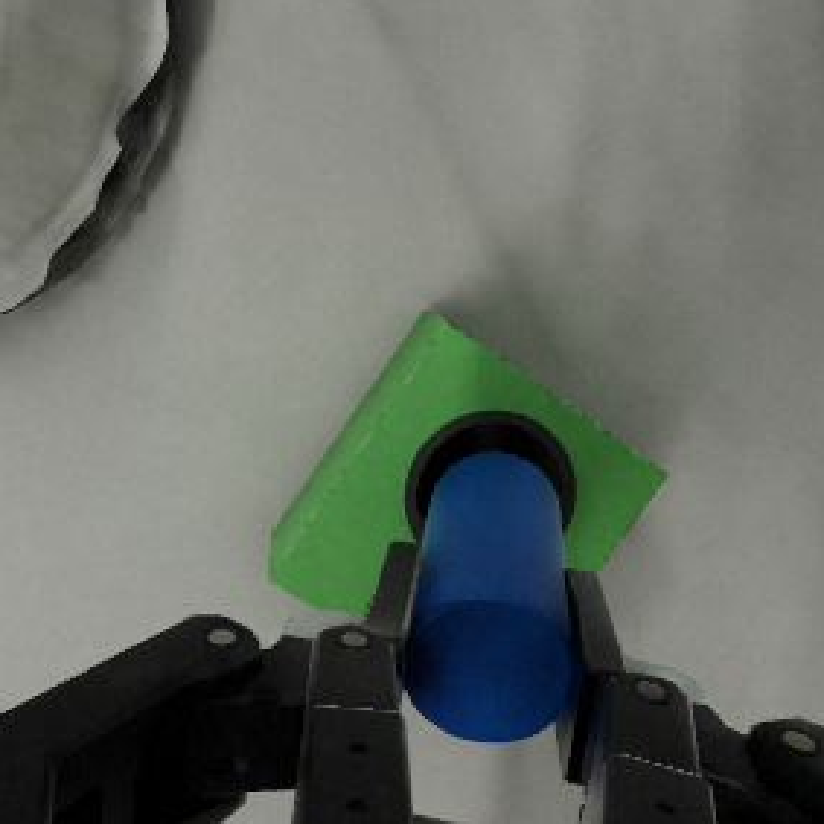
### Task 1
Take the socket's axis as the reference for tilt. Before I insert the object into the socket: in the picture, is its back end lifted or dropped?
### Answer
Dropped
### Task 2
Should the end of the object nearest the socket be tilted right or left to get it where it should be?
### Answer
left
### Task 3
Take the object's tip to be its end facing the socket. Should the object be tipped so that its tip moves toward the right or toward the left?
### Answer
Its tip should move toward the left.
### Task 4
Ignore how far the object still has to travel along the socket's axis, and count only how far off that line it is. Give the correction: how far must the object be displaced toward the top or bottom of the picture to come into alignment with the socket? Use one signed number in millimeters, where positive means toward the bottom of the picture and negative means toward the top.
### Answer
-2.1 mm
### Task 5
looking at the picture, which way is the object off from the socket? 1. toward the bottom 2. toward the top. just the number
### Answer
1
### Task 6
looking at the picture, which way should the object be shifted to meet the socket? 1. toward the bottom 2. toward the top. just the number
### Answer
2
